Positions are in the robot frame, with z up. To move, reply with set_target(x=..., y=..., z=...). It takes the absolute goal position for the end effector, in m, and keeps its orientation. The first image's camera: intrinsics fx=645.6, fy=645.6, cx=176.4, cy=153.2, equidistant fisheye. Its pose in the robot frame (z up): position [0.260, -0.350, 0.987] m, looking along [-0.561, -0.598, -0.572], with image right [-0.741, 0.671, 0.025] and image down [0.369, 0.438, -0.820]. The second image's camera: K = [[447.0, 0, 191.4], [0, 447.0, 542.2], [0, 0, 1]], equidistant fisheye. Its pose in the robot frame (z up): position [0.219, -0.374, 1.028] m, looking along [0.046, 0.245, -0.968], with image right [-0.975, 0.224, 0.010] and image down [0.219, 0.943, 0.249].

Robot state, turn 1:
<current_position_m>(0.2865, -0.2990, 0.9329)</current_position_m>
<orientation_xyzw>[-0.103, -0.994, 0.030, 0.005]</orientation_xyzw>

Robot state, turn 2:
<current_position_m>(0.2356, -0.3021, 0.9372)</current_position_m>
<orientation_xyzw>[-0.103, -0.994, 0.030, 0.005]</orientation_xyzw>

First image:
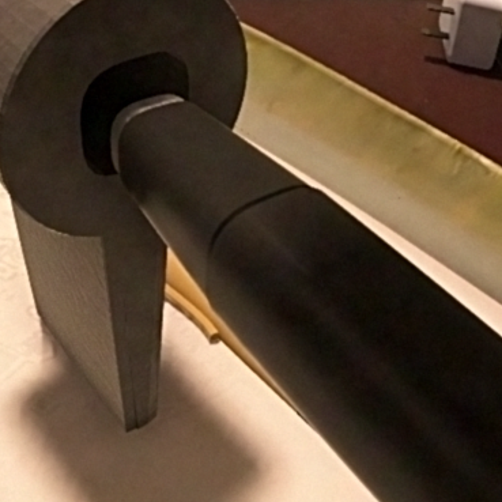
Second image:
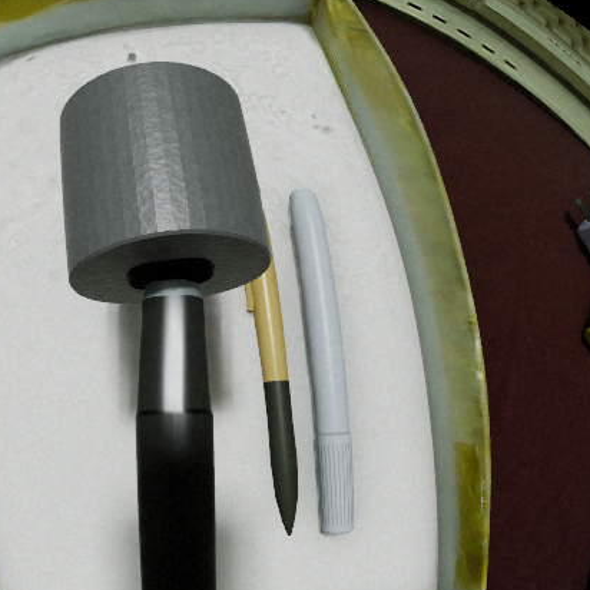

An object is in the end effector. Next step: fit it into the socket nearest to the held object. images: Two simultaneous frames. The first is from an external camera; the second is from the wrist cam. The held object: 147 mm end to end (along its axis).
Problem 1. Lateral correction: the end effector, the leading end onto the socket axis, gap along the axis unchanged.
set_target(x=0.2356, y=-0.3021, z=0.9388)

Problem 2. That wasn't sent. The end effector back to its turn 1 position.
set_target(x=0.2865, y=-0.2990, z=0.9329)

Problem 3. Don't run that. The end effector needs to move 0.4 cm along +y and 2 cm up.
set_target(x=0.2356, y=-0.2981, z=0.9572)
